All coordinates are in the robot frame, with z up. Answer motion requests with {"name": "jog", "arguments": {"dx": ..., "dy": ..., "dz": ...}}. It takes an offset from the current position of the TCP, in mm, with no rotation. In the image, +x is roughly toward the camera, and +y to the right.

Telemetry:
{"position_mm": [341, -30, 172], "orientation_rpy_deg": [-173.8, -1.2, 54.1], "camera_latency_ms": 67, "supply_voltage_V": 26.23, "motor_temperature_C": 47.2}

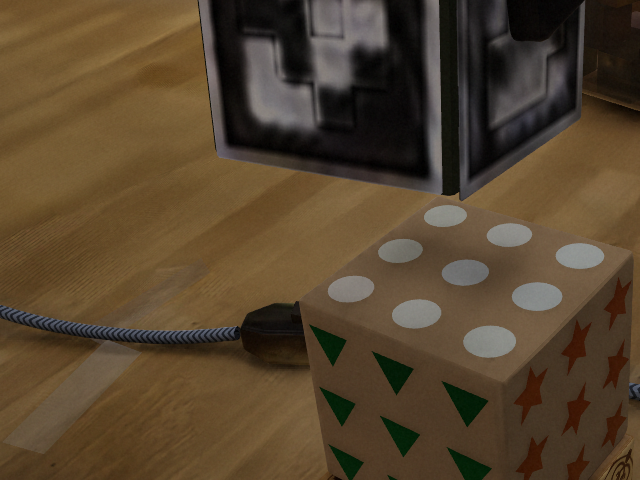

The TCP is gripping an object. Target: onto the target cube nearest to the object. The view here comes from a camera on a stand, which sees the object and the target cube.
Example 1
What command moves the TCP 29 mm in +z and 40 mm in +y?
{"name": "jog", "arguments": {"dx": 0, "dy": 40, "dz": 29}}
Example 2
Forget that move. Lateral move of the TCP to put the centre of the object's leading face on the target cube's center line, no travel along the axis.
{"name": "jog", "arguments": {"dx": -4, "dy": 12, "dz": 0}}
